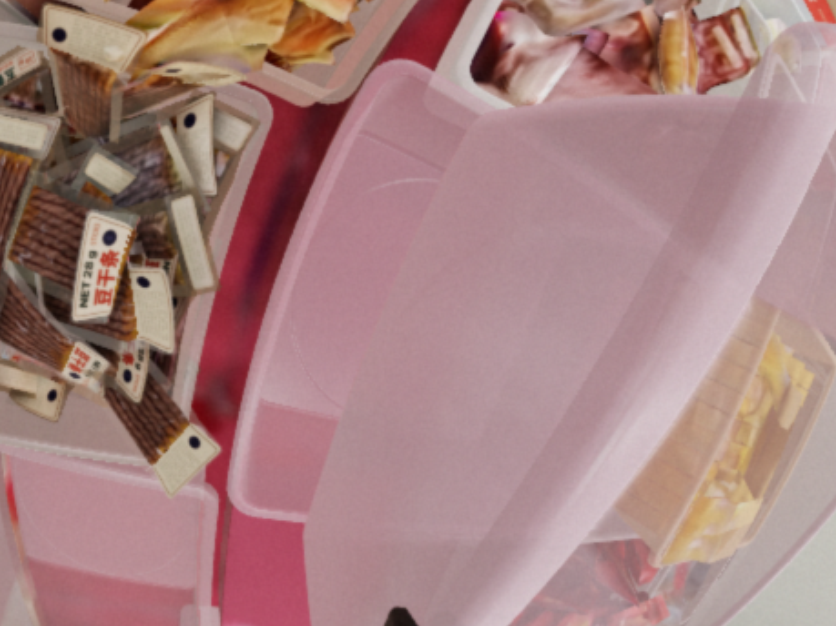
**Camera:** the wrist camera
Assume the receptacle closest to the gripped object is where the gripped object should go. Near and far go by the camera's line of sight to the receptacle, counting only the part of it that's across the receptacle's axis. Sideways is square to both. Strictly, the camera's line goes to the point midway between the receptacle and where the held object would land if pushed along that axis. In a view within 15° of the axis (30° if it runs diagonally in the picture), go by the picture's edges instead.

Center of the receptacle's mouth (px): (490, 358)
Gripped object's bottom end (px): (560, 409)
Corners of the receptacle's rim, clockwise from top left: (391, 67), (676, 257), (549, 526), (237, 503)
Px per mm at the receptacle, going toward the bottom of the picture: 1.4
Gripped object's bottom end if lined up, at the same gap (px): (542, 393)
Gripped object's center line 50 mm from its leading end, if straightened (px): (615, 447)
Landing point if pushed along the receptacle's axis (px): (508, 373)
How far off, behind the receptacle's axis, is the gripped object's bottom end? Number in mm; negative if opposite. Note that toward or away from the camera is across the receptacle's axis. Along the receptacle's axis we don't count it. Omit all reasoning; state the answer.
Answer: 20
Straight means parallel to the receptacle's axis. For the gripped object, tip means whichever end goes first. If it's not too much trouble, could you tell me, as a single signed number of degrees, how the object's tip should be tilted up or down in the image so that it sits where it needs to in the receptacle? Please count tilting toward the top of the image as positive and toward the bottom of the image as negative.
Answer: -12°
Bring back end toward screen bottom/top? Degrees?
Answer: Toward screen top, 12°
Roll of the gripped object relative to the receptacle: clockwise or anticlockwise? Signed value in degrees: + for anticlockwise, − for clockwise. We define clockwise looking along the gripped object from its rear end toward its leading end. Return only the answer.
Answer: 3
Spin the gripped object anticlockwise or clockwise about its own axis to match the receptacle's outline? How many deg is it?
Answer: Clockwise, 3 deg
